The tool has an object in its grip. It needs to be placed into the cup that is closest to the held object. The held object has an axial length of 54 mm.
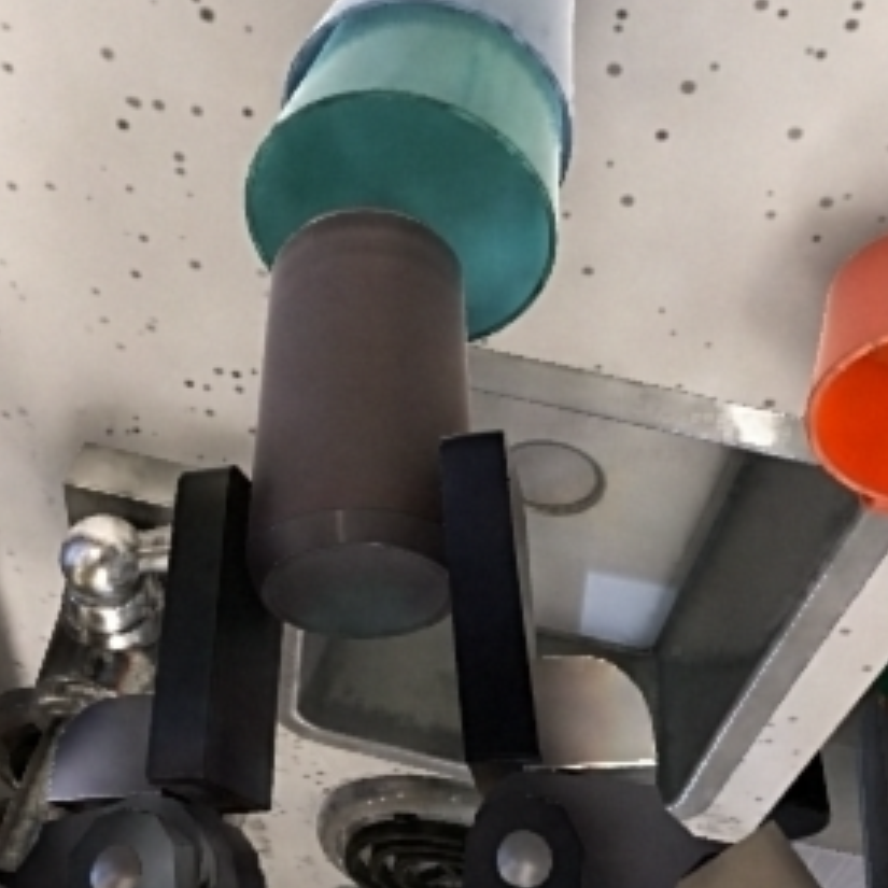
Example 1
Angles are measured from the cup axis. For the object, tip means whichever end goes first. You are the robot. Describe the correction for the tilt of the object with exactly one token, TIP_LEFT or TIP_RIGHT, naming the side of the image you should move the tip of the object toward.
TIP_RIGHT

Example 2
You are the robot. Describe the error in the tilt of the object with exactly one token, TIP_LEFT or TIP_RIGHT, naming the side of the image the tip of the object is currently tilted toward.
TIP_LEFT

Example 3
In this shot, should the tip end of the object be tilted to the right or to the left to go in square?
It should be tilted to the right.

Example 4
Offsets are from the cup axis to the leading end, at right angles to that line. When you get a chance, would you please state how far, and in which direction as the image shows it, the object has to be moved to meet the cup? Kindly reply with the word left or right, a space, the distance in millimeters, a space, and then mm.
right 2.5 mm

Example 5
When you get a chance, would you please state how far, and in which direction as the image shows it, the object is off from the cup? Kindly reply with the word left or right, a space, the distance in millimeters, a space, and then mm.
left 2.5 mm

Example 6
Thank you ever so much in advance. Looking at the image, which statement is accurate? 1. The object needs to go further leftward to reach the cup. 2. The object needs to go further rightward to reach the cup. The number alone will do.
2

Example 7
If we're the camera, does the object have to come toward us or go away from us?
toward us

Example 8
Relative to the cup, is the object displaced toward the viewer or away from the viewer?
Away from the viewer

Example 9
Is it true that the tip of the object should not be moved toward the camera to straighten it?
Yes

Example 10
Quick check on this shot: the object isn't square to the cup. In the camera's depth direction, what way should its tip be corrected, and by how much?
Away from the camera, 2.9°

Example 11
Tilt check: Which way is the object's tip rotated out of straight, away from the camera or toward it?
The tip is rotated 2.9° toward the camera.
